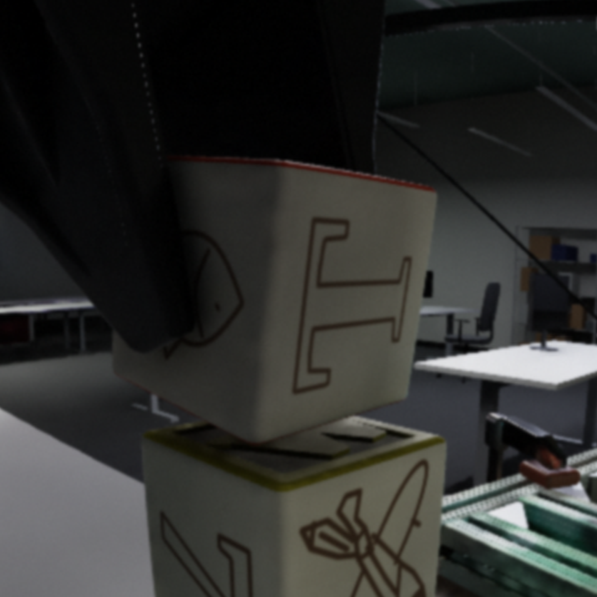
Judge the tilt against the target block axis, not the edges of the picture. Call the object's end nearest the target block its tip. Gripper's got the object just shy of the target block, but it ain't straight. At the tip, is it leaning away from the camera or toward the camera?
Away
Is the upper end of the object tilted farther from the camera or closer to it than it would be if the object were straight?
closer
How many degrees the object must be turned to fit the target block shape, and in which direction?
4.9° clockwise
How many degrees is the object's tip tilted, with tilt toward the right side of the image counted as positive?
-5.4°
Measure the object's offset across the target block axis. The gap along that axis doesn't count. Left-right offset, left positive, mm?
4.5 mm
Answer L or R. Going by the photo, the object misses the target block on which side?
L
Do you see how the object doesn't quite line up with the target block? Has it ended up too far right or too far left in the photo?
It's ended up too far left.
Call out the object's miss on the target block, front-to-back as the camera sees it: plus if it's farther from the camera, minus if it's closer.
+5.9 mm
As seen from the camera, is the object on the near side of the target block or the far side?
far
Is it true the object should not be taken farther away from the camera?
Yes
